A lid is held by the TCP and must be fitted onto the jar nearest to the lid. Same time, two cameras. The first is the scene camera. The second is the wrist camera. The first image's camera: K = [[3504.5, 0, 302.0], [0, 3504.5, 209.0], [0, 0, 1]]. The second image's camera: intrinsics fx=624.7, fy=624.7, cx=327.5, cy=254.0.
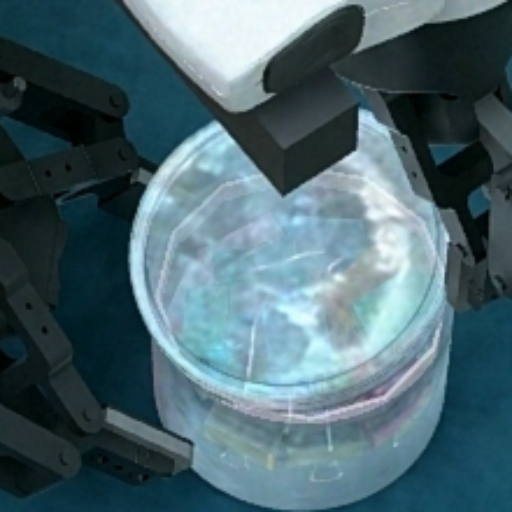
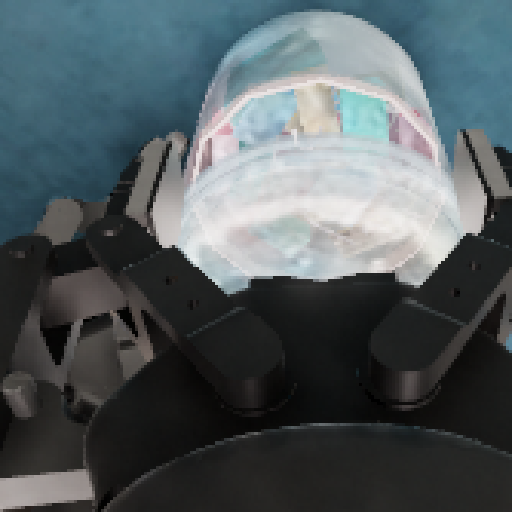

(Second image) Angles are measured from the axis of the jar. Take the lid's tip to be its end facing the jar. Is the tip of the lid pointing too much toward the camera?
Yes

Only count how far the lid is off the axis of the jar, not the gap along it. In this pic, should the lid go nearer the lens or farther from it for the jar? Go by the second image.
Nearer

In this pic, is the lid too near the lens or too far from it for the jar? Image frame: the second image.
Too far

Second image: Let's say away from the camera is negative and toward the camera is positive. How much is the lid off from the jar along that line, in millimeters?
-3.7 mm
